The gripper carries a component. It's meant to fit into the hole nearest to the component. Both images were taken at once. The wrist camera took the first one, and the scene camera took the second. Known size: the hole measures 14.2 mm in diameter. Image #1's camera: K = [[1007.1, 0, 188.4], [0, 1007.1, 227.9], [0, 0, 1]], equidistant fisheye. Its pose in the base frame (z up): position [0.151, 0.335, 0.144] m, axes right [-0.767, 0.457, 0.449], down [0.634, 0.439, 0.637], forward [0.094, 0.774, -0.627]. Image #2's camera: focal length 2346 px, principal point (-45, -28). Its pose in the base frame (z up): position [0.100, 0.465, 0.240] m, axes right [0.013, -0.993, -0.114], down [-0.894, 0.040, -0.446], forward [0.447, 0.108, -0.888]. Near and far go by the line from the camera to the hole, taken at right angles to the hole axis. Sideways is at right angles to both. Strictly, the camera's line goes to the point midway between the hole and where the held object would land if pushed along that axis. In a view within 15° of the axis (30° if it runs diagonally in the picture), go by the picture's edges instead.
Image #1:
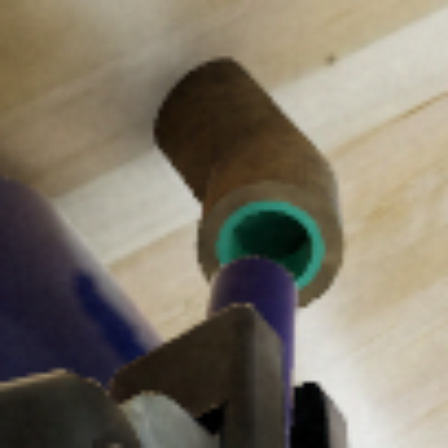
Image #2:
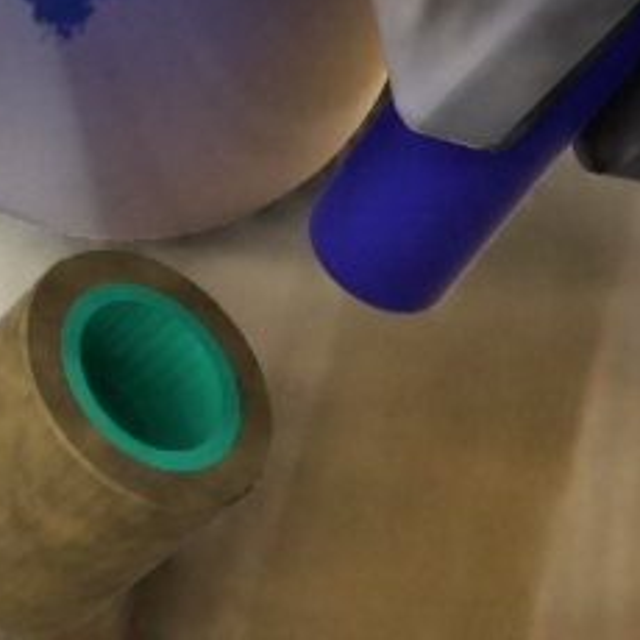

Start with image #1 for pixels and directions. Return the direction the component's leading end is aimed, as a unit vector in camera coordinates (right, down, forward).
[0.11, -0.54, 0.83]
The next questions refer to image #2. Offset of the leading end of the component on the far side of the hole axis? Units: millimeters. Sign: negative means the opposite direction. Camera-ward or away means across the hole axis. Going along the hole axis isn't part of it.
2.8
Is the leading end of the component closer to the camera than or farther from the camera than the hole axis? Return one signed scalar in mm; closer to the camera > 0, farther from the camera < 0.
-2.8
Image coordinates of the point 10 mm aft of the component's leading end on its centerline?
(438, 171)
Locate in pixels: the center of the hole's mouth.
(151, 374)
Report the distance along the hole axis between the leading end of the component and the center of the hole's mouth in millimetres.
24.2 mm
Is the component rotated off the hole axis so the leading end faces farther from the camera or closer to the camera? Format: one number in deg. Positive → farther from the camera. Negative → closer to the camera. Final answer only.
0.3
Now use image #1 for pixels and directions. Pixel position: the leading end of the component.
(253, 290)
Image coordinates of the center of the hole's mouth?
(270, 249)
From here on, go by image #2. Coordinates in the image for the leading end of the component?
(374, 254)
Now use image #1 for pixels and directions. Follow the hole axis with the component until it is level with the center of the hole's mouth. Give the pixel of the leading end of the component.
(259, 222)
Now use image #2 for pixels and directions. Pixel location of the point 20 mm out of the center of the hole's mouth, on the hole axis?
(287, 252)
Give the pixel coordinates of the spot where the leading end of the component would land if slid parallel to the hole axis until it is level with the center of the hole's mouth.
(204, 400)
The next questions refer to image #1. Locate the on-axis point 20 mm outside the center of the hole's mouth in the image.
(267, 307)
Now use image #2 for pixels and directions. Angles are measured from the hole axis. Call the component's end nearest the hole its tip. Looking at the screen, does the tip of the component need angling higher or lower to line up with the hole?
Higher
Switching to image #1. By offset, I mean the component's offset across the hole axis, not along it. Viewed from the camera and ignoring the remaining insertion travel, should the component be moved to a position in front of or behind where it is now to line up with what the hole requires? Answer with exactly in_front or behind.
behind
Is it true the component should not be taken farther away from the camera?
No
